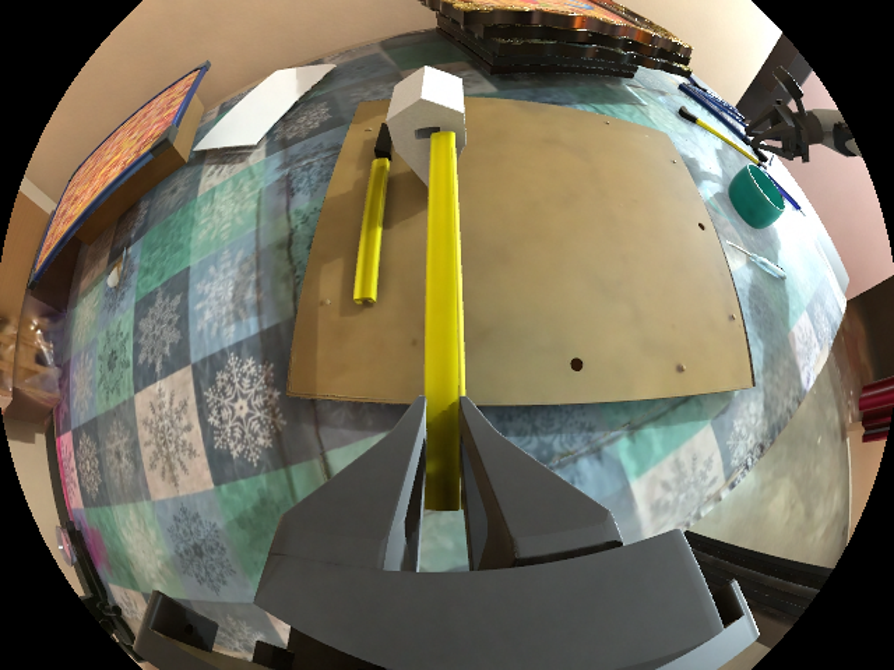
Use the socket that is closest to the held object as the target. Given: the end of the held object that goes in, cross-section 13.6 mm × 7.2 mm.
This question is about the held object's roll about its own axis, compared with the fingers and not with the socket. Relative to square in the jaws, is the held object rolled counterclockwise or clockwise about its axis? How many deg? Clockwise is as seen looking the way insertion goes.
counterclockwise, 7 degrees
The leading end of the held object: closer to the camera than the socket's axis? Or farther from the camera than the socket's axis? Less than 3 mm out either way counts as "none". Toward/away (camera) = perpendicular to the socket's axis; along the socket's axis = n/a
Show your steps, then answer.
Leading end at (442, 136), socket at (427, 132)
Gap along the axis ≈ 2.6 mm
Pushed straight in, it lands at (442, 133)
Its miss has a component of 0.0 px farther from the camera
Scale that way ≈ 1.35 px/mm
Offset = 0.0 / 1.35 = 0.0 mm
Answer: none
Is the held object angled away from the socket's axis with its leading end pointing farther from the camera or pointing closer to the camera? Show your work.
If it were straight, the held object would be seen about 37° from end-on
It's seen about 40° from end-on
Its rear end leans 40 - 37 = 3° farther from the camera, so its leading end points closer to the camera
Answer: closer
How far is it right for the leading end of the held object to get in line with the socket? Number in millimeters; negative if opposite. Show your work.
Leading end at (442, 136), socket at (427, 132)
Gap along the axis ≈ 2.6 mm
Pushed straight in, it lands at (442, 133)
Its miss has a component of 15.4 px right
Scale that way ≈ 1.8 px/mm
Offset = 15.4 / 1.8 = 8.6 mm
Answer: -8.6
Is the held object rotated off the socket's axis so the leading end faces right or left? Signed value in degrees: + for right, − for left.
-1
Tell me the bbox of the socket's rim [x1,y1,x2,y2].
[414, 126, 440, 139]
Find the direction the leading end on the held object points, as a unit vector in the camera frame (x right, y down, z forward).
[0.00, -0.97, 0.24]
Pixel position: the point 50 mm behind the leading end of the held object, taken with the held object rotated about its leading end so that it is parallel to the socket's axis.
(441, 200)
